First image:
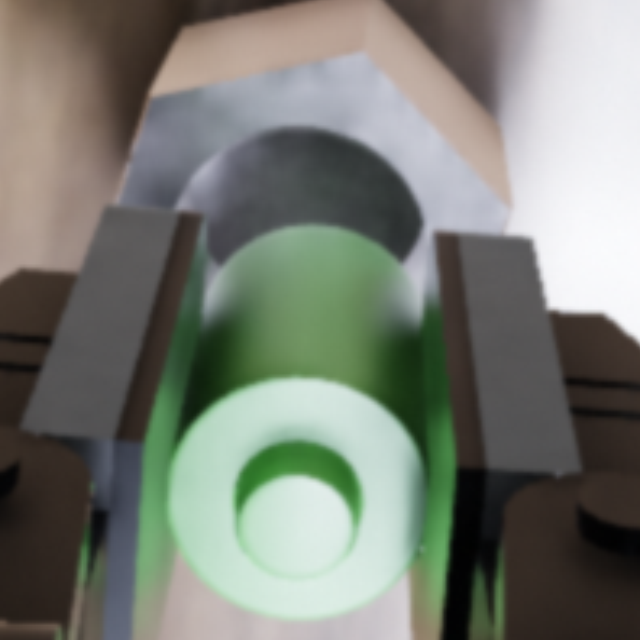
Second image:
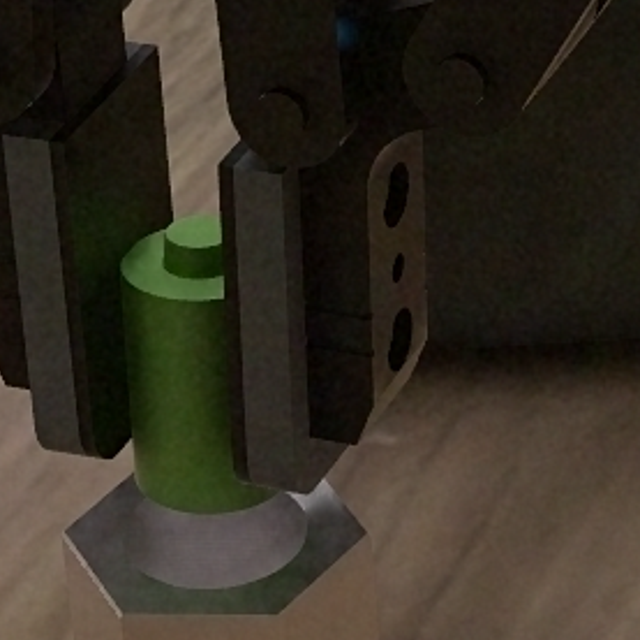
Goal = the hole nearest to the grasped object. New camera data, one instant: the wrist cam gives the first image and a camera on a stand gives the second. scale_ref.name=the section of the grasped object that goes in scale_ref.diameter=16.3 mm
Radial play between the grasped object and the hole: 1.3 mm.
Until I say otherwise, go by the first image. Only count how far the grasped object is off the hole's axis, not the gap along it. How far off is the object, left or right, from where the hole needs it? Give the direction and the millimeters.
2.0 mm right
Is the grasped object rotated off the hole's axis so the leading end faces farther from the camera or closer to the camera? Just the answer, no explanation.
closer
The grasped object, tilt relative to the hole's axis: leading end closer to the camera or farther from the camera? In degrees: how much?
closer, 6°
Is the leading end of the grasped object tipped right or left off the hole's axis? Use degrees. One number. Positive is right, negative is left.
-1
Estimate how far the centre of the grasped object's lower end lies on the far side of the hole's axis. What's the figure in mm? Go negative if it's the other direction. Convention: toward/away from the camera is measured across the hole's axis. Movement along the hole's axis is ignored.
4.1
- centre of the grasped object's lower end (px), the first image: (314, 330)
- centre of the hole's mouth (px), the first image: (298, 253)
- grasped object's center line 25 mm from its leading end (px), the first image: (298, 504)
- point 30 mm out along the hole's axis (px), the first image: (272, 400)
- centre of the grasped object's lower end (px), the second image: (213, 474)
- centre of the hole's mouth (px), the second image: (214, 531)
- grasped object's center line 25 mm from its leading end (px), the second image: (201, 257)
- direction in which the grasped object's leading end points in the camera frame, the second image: [0.07, 0.85, 0.52]
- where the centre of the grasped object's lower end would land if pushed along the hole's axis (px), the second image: (216, 505)
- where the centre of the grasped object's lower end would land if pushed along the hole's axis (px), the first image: (316, 312)
